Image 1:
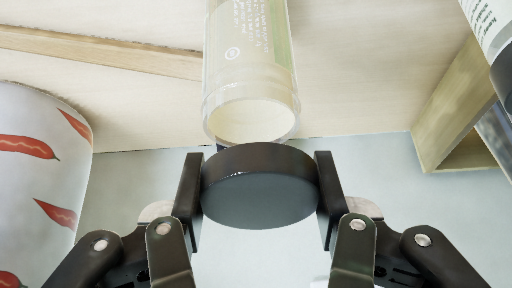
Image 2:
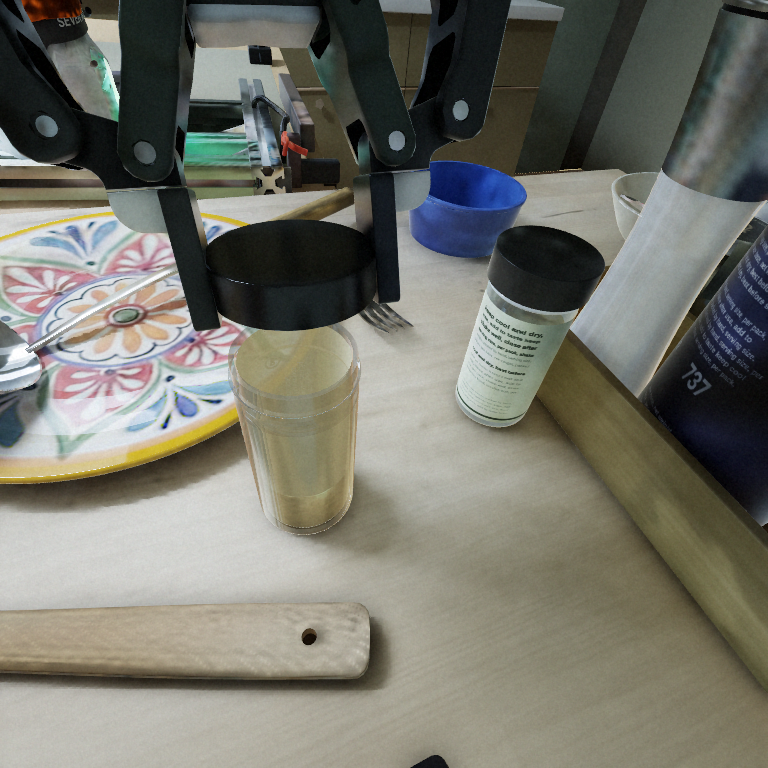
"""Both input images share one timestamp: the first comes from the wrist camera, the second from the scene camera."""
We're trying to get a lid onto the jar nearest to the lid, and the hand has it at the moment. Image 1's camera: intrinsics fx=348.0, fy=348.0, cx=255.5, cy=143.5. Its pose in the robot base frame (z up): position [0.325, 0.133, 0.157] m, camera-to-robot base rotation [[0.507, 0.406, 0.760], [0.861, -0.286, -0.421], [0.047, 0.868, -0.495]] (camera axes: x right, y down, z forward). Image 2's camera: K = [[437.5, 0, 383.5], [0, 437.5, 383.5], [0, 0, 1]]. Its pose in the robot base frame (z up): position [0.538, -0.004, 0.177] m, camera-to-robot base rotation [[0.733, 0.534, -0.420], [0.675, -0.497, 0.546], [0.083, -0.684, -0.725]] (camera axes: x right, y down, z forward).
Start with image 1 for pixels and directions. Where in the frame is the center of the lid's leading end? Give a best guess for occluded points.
[258, 177]

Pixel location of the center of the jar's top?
[251, 126]

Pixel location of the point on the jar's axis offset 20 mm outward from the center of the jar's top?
[253, 165]

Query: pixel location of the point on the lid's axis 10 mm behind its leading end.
[259, 198]

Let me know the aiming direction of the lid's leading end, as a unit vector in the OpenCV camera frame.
[-0.03, -0.79, 0.61]

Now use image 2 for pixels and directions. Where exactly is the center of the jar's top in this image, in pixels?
[294, 352]

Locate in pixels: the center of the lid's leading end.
[295, 288]

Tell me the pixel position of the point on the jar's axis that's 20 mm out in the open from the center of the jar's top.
[290, 306]

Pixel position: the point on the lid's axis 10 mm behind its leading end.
[292, 257]

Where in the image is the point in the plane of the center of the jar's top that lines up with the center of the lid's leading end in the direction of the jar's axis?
[300, 350]

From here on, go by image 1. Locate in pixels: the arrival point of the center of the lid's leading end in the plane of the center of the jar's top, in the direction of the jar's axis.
[256, 125]

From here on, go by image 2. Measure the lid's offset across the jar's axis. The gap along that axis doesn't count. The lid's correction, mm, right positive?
-2 mm

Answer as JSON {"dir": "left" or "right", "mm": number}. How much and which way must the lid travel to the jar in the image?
{"dir": "left", "mm": 2}

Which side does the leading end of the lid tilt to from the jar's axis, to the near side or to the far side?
near side

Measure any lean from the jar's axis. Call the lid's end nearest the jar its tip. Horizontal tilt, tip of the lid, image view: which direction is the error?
Right

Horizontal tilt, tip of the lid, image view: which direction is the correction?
Left

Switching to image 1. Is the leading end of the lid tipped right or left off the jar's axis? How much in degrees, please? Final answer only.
right, 1°

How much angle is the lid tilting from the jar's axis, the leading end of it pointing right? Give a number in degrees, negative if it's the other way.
+1

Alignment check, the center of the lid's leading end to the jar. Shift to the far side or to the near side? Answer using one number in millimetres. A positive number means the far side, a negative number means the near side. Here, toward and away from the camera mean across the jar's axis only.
+1
